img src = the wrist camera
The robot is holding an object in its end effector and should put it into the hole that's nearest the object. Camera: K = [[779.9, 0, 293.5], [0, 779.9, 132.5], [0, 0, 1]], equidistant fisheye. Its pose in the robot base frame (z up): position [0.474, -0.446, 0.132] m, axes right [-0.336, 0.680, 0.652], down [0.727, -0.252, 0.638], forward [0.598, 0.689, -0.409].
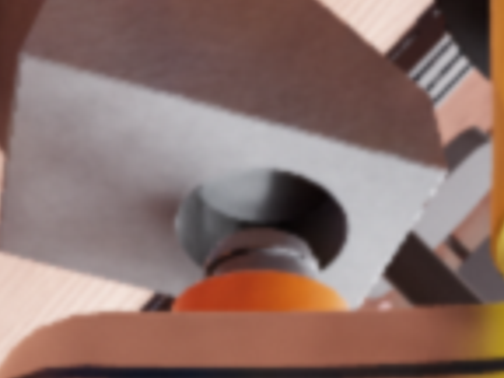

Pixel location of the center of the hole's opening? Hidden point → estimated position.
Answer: (262, 232)

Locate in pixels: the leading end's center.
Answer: (261, 254)

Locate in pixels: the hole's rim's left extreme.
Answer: (176, 228)

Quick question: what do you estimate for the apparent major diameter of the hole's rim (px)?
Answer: 172 px

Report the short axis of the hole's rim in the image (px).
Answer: 118 px

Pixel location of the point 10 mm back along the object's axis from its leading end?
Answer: (261, 300)

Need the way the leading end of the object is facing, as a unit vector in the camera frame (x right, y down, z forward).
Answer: [-0.01, -0.74, 0.67]

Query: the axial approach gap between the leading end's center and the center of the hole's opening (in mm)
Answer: 5.7 mm

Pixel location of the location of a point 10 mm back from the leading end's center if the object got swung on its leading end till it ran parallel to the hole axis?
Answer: (260, 295)

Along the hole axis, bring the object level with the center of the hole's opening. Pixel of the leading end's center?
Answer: (262, 232)

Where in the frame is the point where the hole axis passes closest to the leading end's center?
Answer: (261, 254)

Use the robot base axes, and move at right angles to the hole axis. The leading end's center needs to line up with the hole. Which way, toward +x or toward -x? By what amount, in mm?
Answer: -x, 0.1 mm

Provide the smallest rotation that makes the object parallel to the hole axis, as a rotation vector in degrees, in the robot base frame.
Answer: [3, -6, -5]

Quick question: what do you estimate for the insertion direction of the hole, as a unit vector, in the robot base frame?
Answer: [0.00, 0.69, -0.72]

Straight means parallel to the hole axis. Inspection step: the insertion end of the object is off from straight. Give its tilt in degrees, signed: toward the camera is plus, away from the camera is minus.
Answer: 8°

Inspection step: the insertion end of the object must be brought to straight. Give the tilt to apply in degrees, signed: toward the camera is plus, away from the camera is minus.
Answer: -8°
